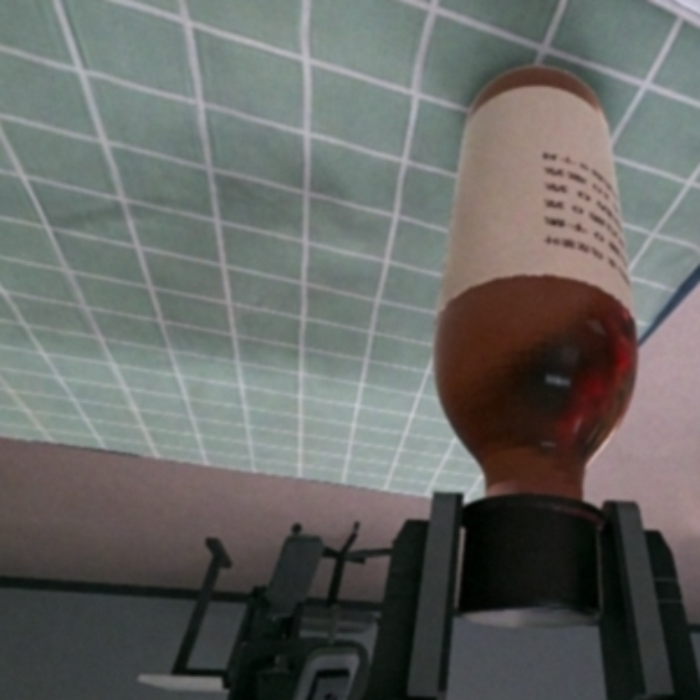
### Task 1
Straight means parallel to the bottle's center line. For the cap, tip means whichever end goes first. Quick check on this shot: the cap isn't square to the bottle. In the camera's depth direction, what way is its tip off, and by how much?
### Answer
Toward the camera, 2°
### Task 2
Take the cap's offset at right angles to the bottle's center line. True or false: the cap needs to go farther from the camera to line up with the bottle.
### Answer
True
